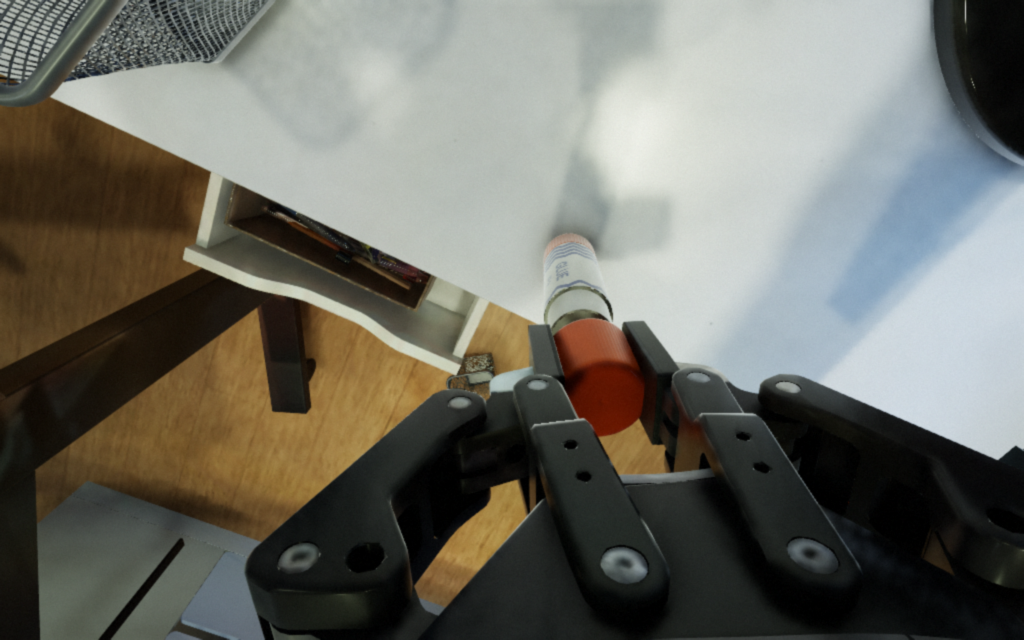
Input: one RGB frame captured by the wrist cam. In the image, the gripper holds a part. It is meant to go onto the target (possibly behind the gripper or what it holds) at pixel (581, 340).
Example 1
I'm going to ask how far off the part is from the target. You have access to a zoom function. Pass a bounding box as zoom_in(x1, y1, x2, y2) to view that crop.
zoom_in(500, 280, 670, 450)
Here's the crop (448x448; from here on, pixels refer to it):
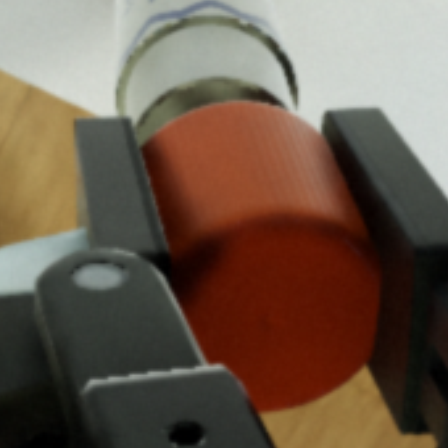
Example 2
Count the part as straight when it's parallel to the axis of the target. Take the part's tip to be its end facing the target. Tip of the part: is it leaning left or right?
Left.
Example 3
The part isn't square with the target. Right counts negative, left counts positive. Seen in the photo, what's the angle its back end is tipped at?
-5°
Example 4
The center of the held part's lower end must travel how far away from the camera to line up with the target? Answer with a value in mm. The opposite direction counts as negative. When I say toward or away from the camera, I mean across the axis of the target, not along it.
3
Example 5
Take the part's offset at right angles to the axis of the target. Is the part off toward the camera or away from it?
toward
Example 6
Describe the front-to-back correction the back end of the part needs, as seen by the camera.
Leaning toward the camera
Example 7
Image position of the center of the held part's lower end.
(229, 197)
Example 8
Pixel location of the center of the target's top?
(215, 158)
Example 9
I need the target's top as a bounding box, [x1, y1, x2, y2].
[127, 76, 304, 235]
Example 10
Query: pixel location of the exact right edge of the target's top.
(304, 144)
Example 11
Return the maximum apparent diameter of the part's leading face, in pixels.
225
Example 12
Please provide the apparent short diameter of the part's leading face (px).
184
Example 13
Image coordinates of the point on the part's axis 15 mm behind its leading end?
(253, 270)
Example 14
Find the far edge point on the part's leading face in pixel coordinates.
(242, 286)
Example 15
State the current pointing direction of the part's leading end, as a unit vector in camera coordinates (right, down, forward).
[-0.05, -0.48, 0.87]
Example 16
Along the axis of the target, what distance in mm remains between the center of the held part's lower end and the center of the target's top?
17 mm
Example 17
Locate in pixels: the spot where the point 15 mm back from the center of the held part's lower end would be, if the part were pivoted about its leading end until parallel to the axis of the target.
(239, 260)
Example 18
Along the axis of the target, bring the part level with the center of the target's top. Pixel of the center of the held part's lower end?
(219, 138)
